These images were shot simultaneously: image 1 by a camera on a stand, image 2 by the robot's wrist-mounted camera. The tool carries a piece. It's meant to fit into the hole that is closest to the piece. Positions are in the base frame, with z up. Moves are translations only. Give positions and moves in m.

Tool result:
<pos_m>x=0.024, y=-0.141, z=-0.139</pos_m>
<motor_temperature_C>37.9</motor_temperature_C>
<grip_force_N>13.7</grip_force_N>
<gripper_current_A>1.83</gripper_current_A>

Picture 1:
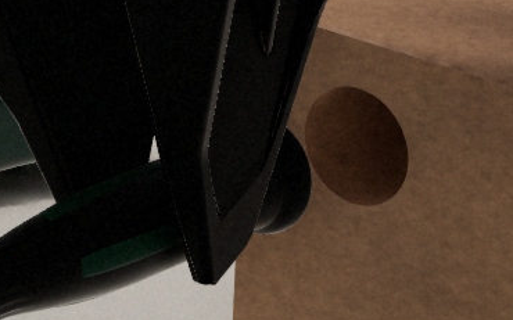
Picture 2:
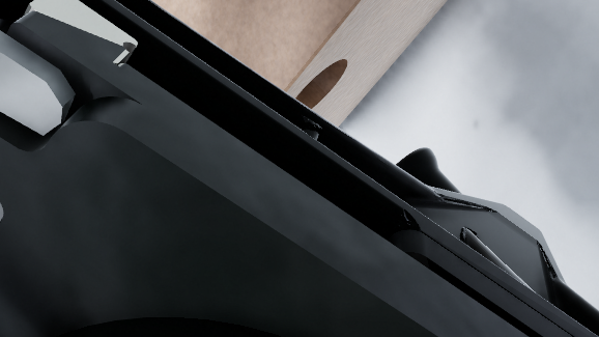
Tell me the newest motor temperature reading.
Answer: 37.9 C
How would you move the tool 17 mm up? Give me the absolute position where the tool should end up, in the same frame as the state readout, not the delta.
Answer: x=0.024, y=-0.141, z=-0.122
